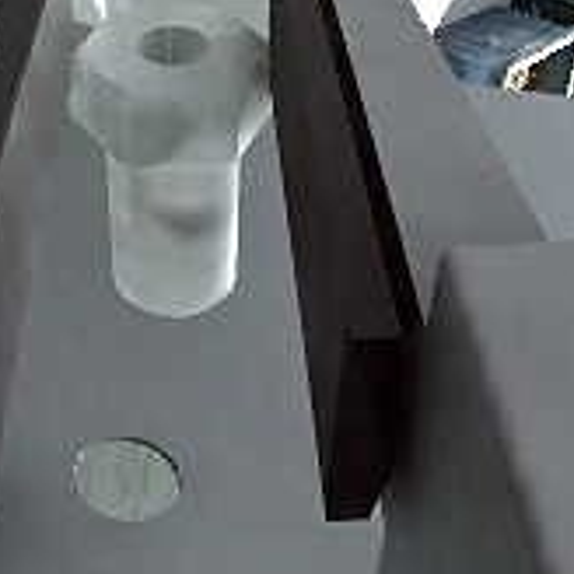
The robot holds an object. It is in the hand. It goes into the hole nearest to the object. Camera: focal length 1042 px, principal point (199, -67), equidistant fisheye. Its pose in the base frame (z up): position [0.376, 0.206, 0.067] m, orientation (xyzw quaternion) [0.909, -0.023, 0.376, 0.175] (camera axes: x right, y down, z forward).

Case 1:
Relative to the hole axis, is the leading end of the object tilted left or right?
right

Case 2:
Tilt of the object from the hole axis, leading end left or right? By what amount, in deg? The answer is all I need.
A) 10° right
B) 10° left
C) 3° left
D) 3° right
A

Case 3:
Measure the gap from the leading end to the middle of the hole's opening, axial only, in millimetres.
27.9

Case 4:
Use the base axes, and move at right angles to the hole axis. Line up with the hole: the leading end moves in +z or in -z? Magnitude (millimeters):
2.4 mm +z

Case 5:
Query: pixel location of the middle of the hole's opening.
(127, 478)

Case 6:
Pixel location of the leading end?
(174, 277)

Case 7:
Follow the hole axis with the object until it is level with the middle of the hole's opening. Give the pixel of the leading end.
(130, 452)

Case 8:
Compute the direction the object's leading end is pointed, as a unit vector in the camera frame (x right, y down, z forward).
[-0.01, 0.90, 0.44]

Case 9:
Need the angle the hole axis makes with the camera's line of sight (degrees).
35

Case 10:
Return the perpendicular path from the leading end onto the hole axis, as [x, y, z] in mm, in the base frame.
[-2.5, -0.3, 2.4]

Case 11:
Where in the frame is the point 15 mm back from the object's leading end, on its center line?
(173, 148)

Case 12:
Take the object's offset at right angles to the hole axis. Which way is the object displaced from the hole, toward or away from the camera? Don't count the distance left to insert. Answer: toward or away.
away

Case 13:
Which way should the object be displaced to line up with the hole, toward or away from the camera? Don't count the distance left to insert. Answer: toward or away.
toward

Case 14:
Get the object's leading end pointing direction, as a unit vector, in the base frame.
[0.13, -0.99, -0.02]

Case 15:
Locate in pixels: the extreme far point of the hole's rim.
(137, 438)

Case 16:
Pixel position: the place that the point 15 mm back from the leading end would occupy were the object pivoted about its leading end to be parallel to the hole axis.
(205, 150)
